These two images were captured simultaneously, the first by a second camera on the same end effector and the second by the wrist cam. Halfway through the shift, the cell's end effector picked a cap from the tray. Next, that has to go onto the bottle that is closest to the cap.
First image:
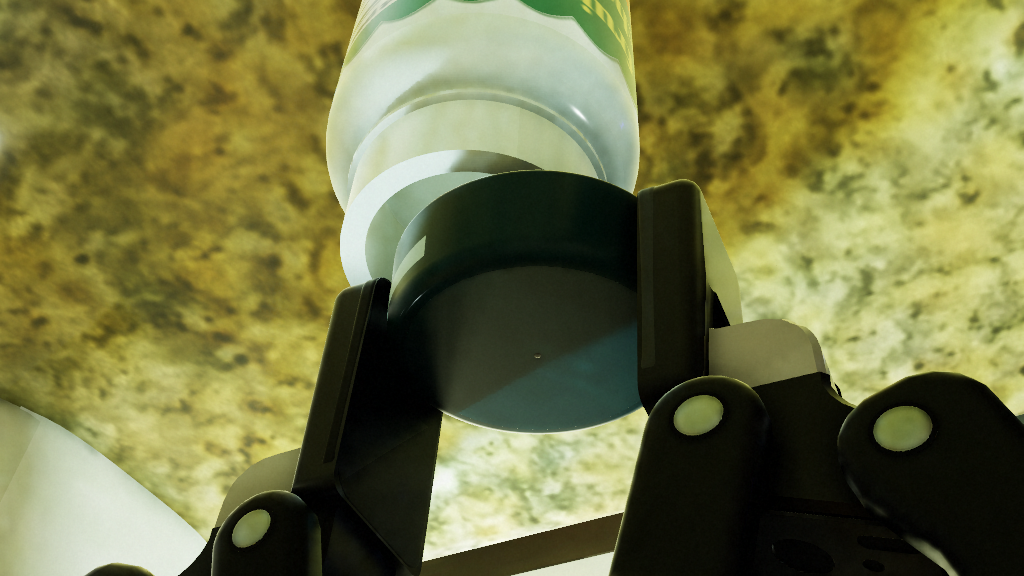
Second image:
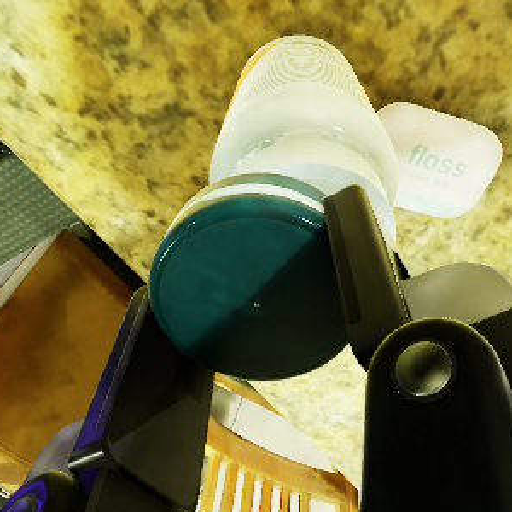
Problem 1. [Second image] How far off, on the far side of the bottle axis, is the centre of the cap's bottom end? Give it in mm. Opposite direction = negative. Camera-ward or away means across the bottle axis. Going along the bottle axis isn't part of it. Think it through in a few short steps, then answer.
The second image: leading end at (263, 261), bottle at (307, 242)
The first image: leading end at (537, 273), bottle at (471, 259)
Let g be the gap along the axis, d the offset away from the second image's camera, and s the offset to the right in the second image
s ≈ -9.4 mm
In the second image it looks 3.5 mm out along the axis: 0.61 g + 0.79 d + 0.07 s = 3.5
In the first image it looks 1.1 mm out along the axis: 0.64 g - 0.77 d - 0.02 s = 1.1
Solving: g = 4.0 mm, d = 2.2 mm
=> +2.2

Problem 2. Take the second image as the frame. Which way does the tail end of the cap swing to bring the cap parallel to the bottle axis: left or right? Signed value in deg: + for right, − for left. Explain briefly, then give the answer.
Leading end at (263, 261)
10 mm back along its center line: (259, 289)
If it were straight, that would be at (261, 295)
The difference has a component of 1.7 px left
At about 5.24 px/mm, that's 1.7 / 5.24 = 0.3 mm
Its tail end leans asin(0.3 / 10) = 2° that way, so its leading end points right
=> +2

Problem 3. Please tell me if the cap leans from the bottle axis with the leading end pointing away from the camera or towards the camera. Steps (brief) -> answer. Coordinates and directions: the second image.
Leading end at (263, 261)
10 mm back along its center line: (259, 289)
If it were straight, that would be at (261, 295)
The difference has a component of 5.0 px towards the camera
At about 3.84 px/mm, that's 5.0 / 3.84 = 1.3 mm
Its tail end leans asin(1.3 / 10) = 7° that way, so its leading end points away from the camera
=> Away
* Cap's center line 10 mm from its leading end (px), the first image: (537, 328)
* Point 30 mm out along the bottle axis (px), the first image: (457, 413)
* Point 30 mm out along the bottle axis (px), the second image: (314, 359)
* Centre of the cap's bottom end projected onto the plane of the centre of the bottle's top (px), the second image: (264, 249)
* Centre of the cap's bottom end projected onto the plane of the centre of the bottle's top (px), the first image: (538, 255)
